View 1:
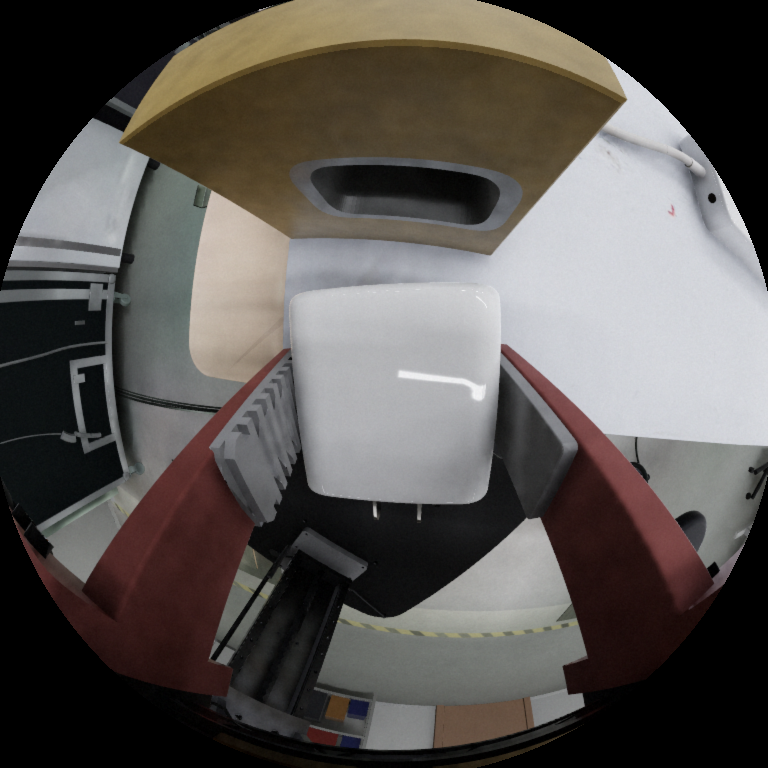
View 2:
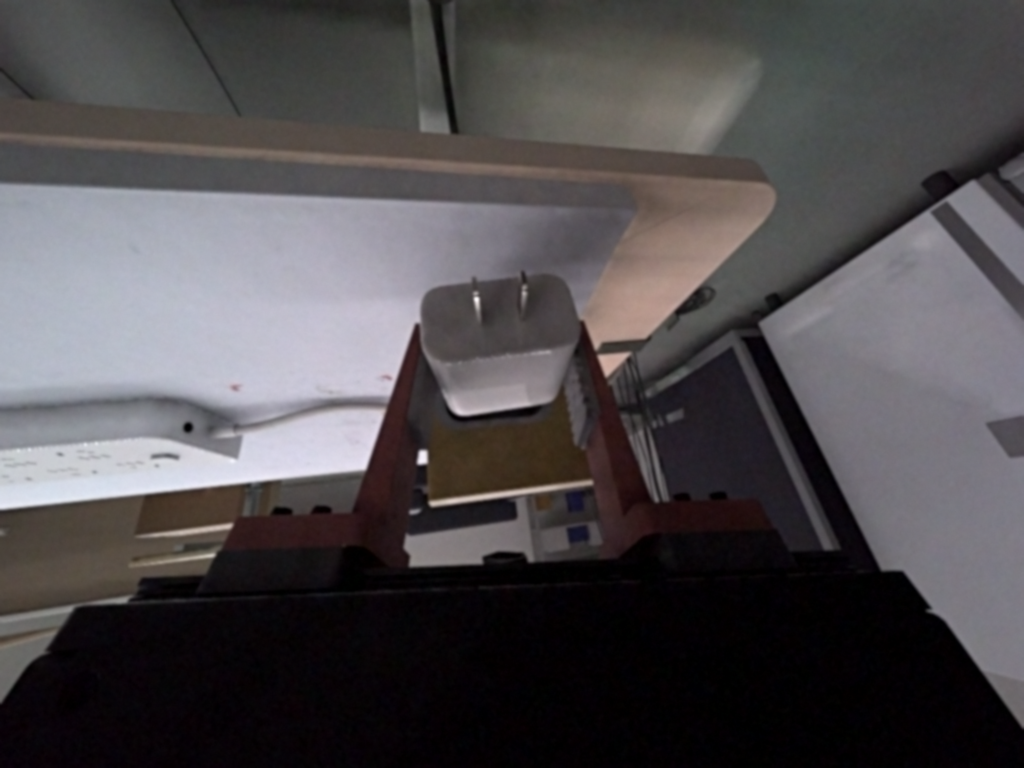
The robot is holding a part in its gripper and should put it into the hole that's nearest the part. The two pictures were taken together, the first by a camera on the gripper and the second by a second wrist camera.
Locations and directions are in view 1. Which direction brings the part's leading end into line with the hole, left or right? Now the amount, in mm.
left, 0.8 mm
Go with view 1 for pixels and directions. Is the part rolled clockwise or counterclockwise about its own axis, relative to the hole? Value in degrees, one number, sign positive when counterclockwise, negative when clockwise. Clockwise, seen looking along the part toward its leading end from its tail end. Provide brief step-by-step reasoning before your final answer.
Across its leading end, its midline runs from [305, 298] to [490, 290]
Matched to the hole, that would run from [304, 297] to [490, 290]
So it's rolled about 1° counterclockwise
=> +1
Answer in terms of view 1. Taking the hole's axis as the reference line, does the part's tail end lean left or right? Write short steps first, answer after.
Leading end at [394, 290]
50 mm back along its center line: [398, 478]
If it were straight, that would be at [368, 478]
The difference has a component of 29.6 px right
At about 3.58 px/mm, that's 29.6 / 3.58 = 8.3 mm
Its tail end leans asin(8.3 / 50) = 10° that way, so its leading end points left
=> right
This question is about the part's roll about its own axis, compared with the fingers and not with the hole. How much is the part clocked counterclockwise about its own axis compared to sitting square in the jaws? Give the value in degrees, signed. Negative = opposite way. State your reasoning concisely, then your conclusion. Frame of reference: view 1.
Across its leading end, its midline runs from [305, 298] to [490, 290]
Square in the fingers, that would run from [300, 297] to [487, 292]
So it's rolled about 8° counterclockwise
=> +8
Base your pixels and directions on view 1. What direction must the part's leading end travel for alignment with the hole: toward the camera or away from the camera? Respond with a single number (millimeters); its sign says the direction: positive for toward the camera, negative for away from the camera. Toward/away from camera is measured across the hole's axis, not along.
-8.3
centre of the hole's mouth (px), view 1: [404, 195]
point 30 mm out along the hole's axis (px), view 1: [391, 292]
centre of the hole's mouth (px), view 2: [493, 390]
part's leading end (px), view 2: [501, 381]
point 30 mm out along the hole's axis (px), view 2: [502, 365]
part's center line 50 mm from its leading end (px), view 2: [499, 310]
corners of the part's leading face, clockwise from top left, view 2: [445, 361], [547, 347], [560, 401], [450, 418]
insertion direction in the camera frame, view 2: [-0.18, 0.40, 0.90]
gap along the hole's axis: 30.7 mm
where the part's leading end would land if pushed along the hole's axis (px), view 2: [492, 405]
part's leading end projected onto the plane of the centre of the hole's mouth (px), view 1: [409, 182]
